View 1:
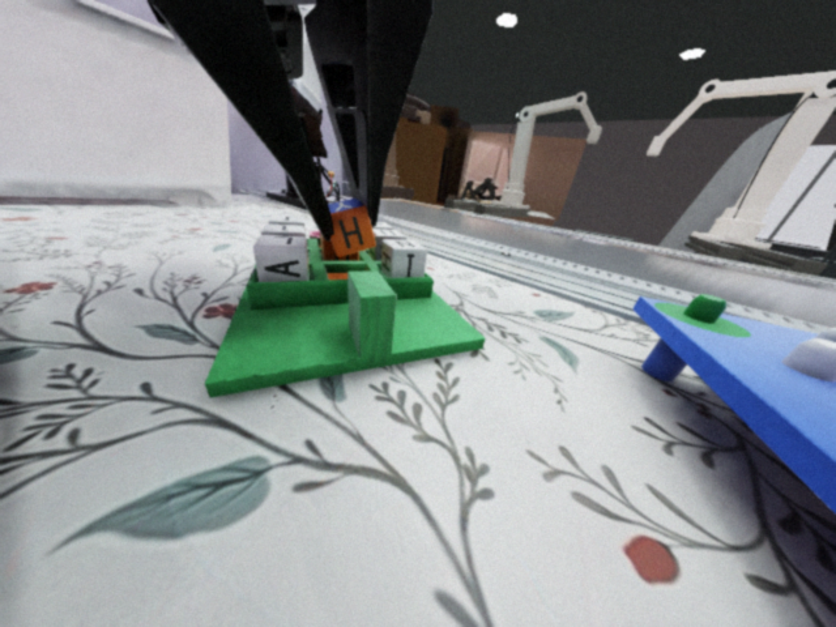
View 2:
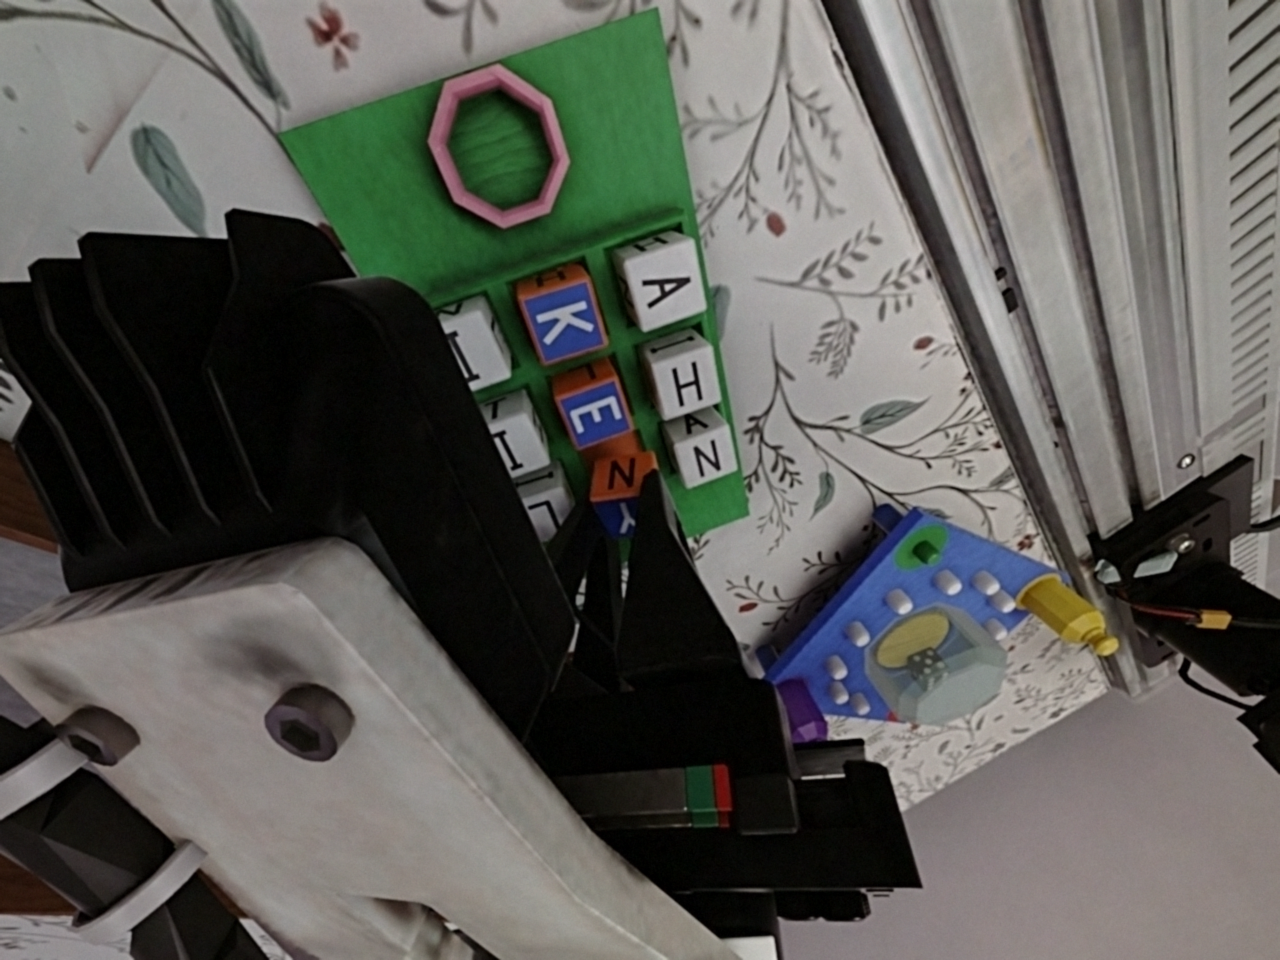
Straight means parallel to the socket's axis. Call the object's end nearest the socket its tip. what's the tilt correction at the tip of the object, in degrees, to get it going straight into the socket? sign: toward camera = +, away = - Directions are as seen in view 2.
-5°

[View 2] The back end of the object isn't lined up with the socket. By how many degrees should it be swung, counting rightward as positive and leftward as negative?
+18°

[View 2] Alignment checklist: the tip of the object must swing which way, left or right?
left

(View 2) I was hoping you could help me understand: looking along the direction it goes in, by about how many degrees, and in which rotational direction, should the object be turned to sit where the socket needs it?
2° counterclockwise

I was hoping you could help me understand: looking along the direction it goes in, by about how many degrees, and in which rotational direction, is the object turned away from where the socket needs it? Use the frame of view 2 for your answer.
2° clockwise

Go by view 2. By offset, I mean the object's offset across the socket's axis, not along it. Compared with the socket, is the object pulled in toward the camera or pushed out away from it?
Pulled in

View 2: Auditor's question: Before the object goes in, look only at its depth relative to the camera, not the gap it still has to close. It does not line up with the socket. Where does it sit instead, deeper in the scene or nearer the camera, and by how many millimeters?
Nearer the camera, 3 mm

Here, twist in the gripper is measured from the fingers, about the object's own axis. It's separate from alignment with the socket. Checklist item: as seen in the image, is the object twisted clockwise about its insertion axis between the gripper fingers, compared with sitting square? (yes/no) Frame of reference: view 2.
Yes

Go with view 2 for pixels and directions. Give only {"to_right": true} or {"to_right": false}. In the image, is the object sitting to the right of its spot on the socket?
{"to_right": true}

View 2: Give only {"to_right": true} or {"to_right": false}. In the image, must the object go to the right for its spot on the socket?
{"to_right": false}
